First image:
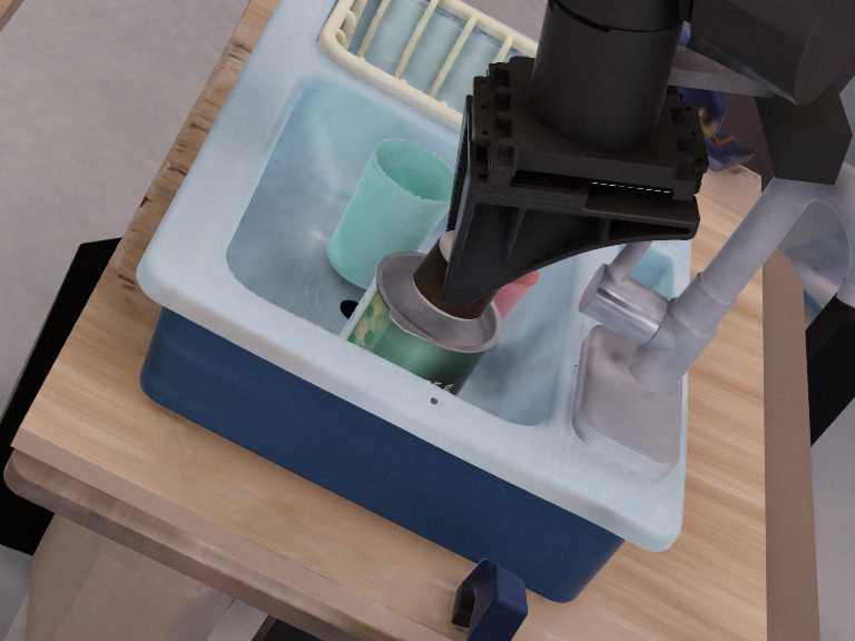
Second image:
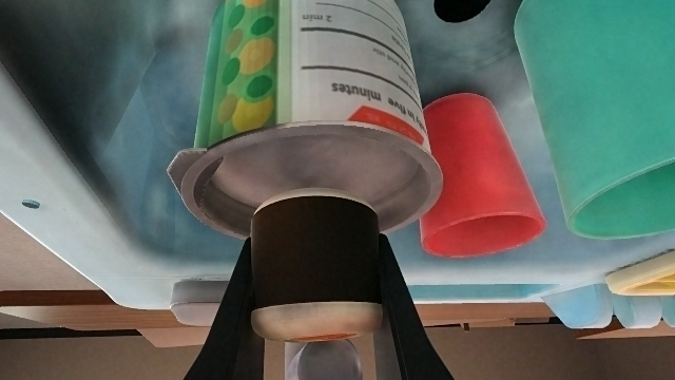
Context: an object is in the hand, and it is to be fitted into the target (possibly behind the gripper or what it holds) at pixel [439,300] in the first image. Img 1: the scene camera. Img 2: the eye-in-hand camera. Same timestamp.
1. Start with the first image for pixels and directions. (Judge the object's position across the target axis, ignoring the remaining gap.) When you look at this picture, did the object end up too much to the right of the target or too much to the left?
right
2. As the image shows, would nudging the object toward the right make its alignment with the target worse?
Yes
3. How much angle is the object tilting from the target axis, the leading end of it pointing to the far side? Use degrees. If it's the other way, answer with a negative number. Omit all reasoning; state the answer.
-1
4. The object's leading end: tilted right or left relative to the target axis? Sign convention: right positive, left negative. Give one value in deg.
-3
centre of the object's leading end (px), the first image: (443, 300)
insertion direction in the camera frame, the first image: [-0.45, 0.70, 0.56]
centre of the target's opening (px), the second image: (315, 202)
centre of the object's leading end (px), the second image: (315, 208)
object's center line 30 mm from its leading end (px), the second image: (319, 326)
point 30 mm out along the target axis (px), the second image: (319, 320)
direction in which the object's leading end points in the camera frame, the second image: [-0.06, -0.91, 0.42]
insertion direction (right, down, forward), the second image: [-0.06, -0.88, 0.47]
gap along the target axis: 0.9 mm
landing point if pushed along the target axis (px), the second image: (315, 205)
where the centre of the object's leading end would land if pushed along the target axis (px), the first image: (443, 301)
